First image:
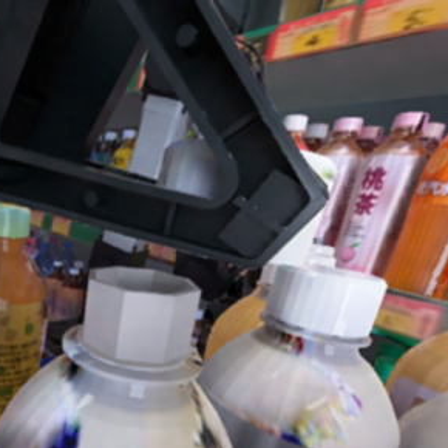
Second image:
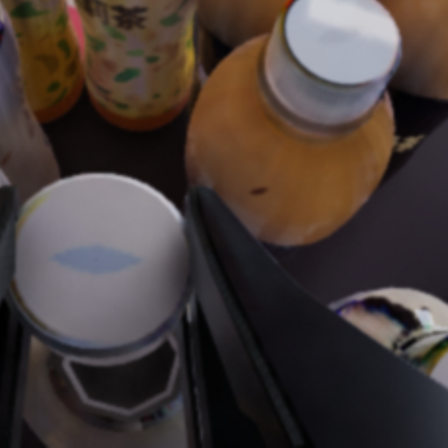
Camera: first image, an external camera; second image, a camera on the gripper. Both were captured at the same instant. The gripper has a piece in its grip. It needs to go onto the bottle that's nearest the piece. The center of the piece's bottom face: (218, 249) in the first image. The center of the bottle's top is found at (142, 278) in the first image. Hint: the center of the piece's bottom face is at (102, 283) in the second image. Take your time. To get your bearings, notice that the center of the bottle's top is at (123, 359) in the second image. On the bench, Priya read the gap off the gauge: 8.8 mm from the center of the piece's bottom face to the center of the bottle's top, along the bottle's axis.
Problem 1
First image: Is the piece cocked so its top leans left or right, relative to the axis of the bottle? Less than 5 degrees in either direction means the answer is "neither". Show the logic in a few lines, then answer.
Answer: Lower end at (218, 249)
10 mm back along its center line: (233, 199)
If it were straight, that would be at (230, 198)
The difference has a component of 3.2 px right
At about 5.39 px/mm, that's 3.2 / 5.39 = 0.6 mm
Its top leans asin(0.6 / 10) = 3° that way, so its lower end points left
=> neither
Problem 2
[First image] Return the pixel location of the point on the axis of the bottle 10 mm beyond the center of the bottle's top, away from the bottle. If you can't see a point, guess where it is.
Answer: (149, 233)
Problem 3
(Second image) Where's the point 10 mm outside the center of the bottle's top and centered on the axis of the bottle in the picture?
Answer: (123, 358)
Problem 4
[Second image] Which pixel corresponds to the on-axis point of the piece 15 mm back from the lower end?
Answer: (97, 264)
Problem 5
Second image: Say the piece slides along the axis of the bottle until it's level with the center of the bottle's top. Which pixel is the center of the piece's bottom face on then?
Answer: (104, 290)
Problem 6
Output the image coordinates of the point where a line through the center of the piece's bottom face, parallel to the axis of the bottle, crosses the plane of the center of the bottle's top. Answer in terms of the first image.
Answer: (209, 289)
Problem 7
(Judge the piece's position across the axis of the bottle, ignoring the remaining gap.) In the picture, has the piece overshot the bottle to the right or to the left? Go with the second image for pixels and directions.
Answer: It has overshot to the left.
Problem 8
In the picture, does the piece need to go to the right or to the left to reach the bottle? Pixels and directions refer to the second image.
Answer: It needs to go to the right.
